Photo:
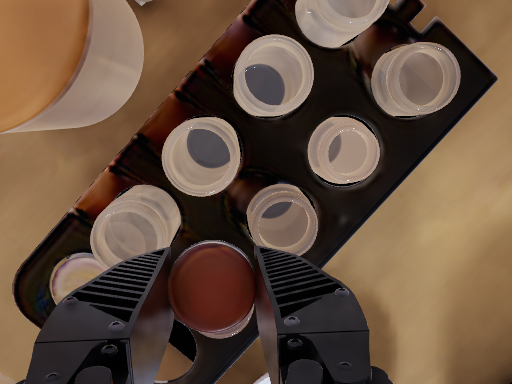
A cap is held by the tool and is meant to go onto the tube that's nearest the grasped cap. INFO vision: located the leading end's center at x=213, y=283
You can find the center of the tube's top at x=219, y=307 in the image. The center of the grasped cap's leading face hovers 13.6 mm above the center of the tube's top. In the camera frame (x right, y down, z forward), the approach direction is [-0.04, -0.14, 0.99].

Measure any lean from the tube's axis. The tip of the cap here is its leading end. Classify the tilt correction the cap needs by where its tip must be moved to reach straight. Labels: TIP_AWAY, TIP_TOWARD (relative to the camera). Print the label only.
TIP_TOWARD
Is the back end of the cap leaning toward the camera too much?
Yes
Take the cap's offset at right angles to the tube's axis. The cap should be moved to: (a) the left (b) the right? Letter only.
b
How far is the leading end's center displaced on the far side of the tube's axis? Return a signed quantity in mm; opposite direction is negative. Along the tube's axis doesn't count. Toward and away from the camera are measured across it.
-13.9
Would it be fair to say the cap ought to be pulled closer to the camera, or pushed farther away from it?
pushed
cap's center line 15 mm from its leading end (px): x=211, y=288
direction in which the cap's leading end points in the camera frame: [-0.06, 0.06, 1.00]
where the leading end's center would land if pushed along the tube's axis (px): x=214, y=272
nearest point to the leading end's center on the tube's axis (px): x=218, y=320
